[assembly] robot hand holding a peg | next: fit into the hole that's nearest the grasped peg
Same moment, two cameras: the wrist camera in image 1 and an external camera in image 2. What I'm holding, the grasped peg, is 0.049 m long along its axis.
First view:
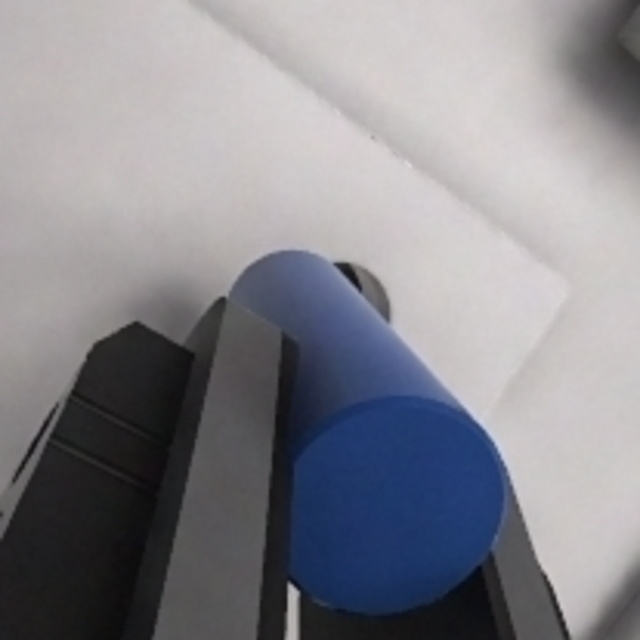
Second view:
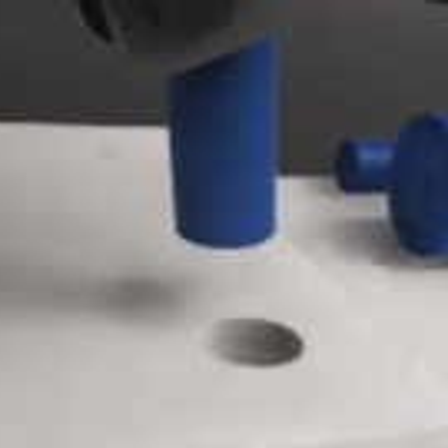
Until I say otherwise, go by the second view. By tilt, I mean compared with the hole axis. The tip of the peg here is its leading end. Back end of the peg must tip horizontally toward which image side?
Right
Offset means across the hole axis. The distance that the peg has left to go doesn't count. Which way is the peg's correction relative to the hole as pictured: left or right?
Right
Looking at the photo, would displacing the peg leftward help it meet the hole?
No
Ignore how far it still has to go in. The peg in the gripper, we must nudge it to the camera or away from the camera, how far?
To the camera, 9.6 mm.
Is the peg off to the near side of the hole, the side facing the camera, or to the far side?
far
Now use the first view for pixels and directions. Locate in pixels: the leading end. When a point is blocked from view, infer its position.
(290, 313)
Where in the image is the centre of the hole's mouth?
(335, 320)
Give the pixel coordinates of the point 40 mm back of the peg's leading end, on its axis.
(360, 453)
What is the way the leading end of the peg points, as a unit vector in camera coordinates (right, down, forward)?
[-0.14, -0.33, 0.93]
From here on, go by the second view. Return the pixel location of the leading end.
(226, 232)
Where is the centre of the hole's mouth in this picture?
(251, 340)
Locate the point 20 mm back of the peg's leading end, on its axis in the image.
(221, 97)
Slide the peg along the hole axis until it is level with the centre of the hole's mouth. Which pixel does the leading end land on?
(221, 311)
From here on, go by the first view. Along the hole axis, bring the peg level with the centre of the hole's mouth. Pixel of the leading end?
(269, 291)
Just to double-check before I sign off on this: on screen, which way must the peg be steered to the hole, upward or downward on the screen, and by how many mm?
Downward, 4.8 mm
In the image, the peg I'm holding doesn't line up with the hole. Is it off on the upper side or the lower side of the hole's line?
upper
